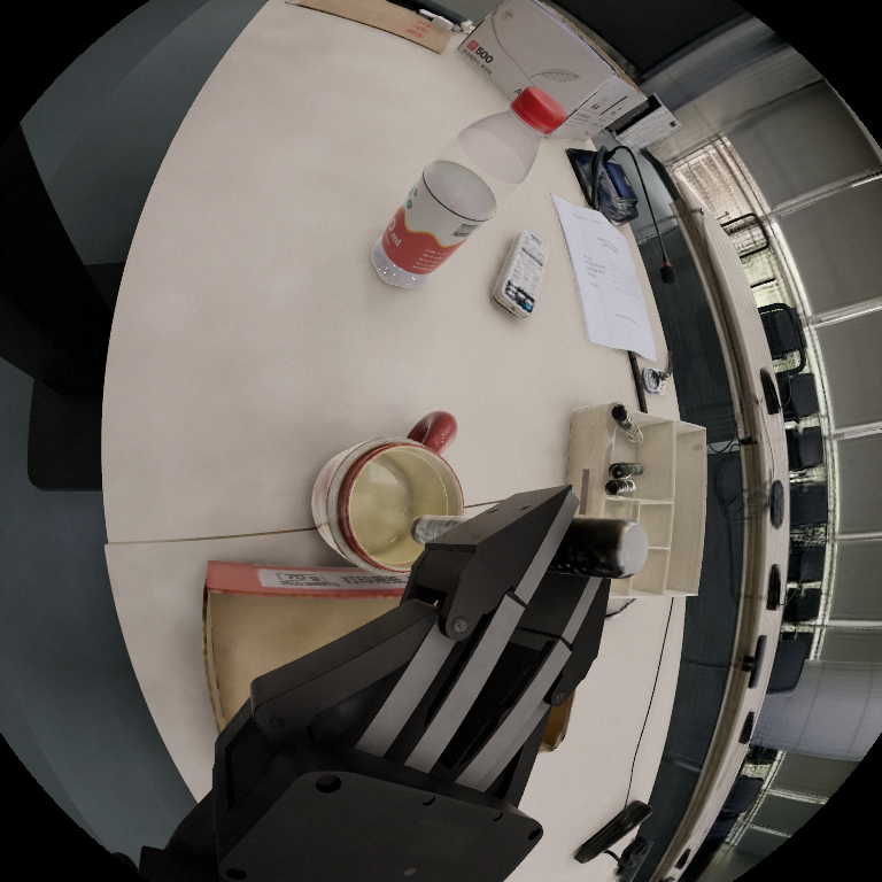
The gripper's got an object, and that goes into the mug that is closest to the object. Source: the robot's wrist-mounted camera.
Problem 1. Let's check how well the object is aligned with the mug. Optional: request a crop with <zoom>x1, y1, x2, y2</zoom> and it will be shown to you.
<zoom>300, 340, 560, 600</zoom>
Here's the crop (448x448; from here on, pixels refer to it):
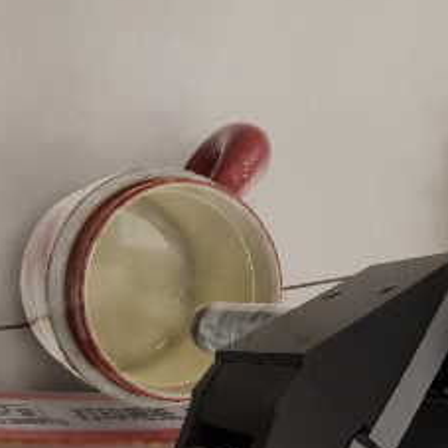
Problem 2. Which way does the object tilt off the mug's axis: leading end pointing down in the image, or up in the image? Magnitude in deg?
2 deg down
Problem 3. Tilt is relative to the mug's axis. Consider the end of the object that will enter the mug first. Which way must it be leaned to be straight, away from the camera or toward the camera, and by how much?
Toward the camera, 3°
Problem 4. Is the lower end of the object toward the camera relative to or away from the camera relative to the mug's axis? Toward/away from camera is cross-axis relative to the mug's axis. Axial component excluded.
Away
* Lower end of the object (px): (205, 326)
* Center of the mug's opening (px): (188, 291)
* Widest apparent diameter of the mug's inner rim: 210 px
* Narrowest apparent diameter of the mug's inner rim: 190 px
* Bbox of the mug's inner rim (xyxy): [86, 185, 278, 395]
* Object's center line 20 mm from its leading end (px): (229, 330)
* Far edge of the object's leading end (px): (225, 329)
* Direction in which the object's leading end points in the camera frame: [-0.44, 0.17, 0.88]
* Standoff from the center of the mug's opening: 2.5 mm
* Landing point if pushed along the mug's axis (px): (202, 326)
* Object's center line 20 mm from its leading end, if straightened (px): (232, 332)
